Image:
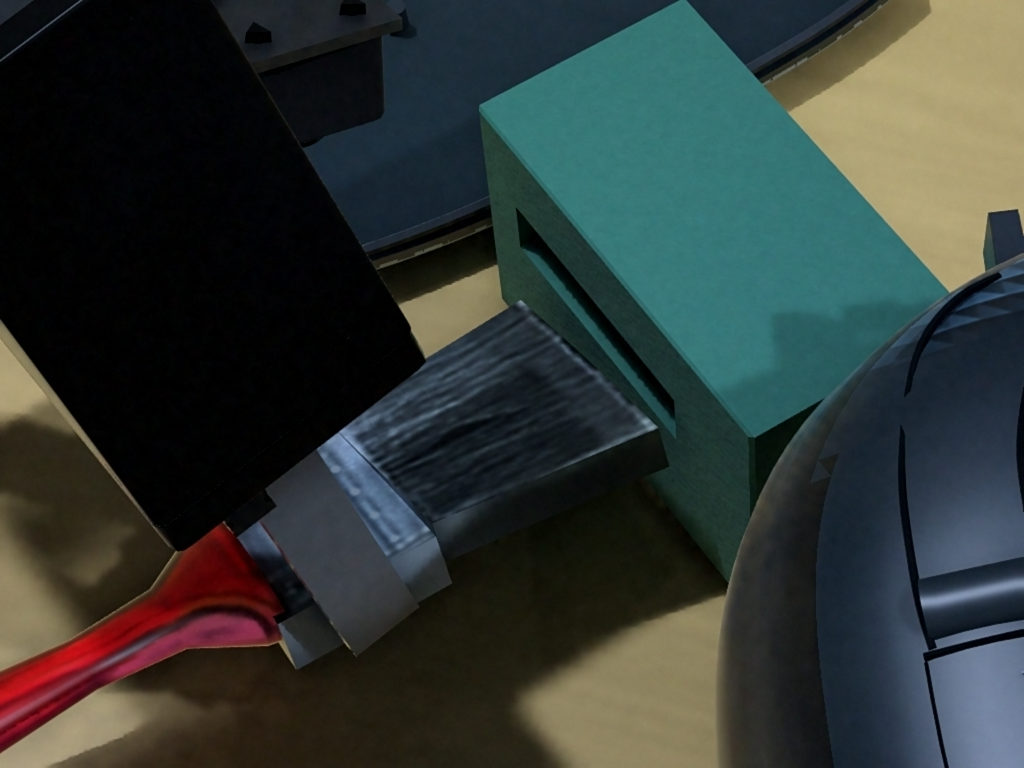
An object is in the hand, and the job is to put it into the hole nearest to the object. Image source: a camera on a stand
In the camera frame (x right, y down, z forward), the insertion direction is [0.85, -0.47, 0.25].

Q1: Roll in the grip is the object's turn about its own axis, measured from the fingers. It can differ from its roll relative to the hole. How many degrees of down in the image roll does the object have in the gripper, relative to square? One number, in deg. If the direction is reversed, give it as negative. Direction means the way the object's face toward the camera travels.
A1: -4
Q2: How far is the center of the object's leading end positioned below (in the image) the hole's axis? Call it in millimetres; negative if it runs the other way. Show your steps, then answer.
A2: Leading end at (594, 380), hole at (594, 320)
Gap along the axis ≈ 4.1 mm
Pushed straight in, it lands at (614, 369)
Its miss has a component of 52.0 px down in the image
Scale that way ≈ 5.75 px/mm
Offset = 52.0 / 5.75 = 9.0 mm
=> +9.0
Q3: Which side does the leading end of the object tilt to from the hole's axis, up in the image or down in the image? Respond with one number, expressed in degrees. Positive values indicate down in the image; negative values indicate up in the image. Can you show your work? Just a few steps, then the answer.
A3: Leading end at (594, 380)
50 mm back along its center line: (348, 519)
If it were straight, that would be at (348, 516)
The difference has a component of 2.5 px down in the image
At about 5.87 px/mm, that's 2.5 / 5.87 = 0.4 mm
Its back end leans asin(0.4 / 50) = 0° that way
=> 0
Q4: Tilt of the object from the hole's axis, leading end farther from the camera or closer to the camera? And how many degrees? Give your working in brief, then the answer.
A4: If it were straight, the object would be seen about 74° from end-on
It's seen about 75° from end-on
Its back end leans 75 - 74 = 1° farther from the camera, so its leading end points closer to the camera
=> Closer, 1 degree
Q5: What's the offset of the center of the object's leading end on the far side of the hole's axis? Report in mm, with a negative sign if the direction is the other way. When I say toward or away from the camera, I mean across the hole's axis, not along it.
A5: +3.5
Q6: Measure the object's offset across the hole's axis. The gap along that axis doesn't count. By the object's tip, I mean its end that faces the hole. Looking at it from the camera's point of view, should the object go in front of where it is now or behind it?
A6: front
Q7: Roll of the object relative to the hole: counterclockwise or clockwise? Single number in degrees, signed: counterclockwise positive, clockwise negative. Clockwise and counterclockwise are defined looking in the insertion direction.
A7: +18
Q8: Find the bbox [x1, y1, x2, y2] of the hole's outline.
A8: [515, 205, 676, 439]
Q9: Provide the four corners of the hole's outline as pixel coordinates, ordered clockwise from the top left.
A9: (515, 205), (674, 399), (676, 439), (520, 246)
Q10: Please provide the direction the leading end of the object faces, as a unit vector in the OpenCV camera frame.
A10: [0.85, -0.48, 0.24]
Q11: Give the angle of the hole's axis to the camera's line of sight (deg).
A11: 73 degrees
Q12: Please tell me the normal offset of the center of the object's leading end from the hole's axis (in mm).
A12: 9.7 mm
